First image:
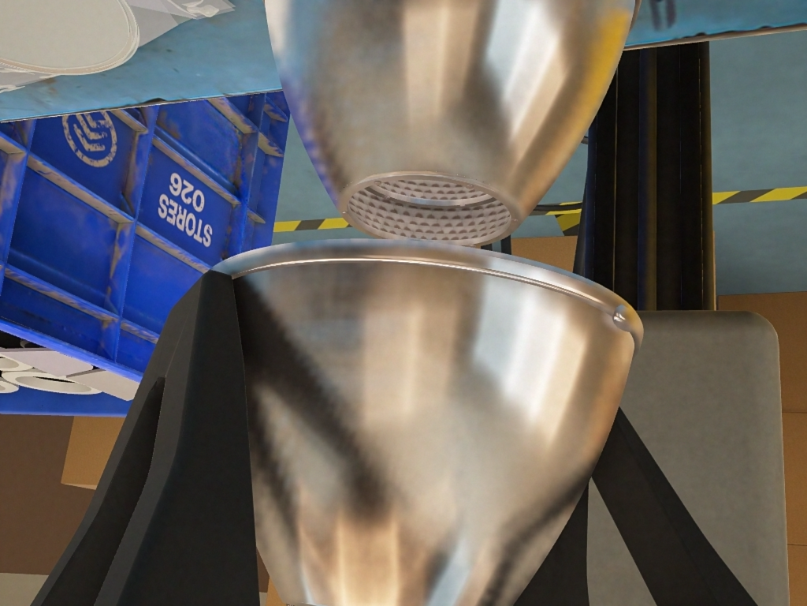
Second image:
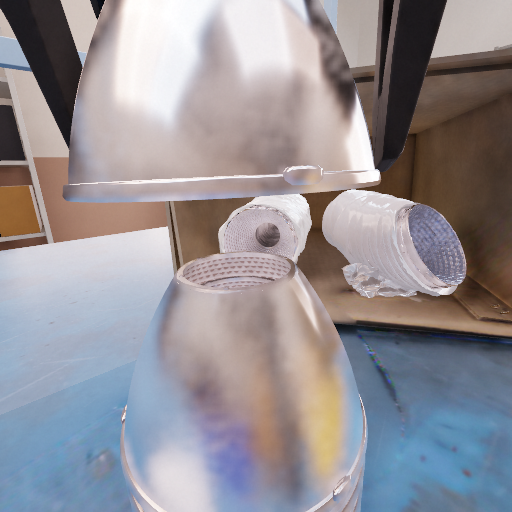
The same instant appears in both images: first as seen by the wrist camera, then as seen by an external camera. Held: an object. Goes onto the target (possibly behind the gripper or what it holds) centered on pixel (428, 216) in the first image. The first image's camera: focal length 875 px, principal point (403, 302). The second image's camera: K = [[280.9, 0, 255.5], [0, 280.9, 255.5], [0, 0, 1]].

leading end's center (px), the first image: (417, 323)
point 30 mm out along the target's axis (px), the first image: (413, 385)
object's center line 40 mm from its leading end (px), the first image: (393, 579)
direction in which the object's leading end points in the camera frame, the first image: [0.09, -0.95, 0.31]
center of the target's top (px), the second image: (237, 266)
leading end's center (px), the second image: (229, 188)
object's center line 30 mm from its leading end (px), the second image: (219, 52)
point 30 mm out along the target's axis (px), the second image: (230, 147)
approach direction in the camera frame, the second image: [0.04, 0.96, 0.28]
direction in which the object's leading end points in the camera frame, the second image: [0.05, 0.96, 0.27]
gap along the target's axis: 20.4 mm
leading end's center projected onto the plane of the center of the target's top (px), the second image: (233, 263)
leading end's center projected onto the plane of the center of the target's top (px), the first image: (427, 209)
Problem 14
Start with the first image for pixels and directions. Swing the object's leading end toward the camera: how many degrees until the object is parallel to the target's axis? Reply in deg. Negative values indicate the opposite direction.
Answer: 0.7
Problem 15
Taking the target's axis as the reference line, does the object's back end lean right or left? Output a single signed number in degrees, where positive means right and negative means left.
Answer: -0.4
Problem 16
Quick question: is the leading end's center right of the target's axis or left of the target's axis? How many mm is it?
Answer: left, 0.3 mm
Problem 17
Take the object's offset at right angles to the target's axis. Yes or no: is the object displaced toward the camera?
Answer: Yes
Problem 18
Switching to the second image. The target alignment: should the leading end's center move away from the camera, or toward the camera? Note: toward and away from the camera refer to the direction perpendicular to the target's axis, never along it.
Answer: toward
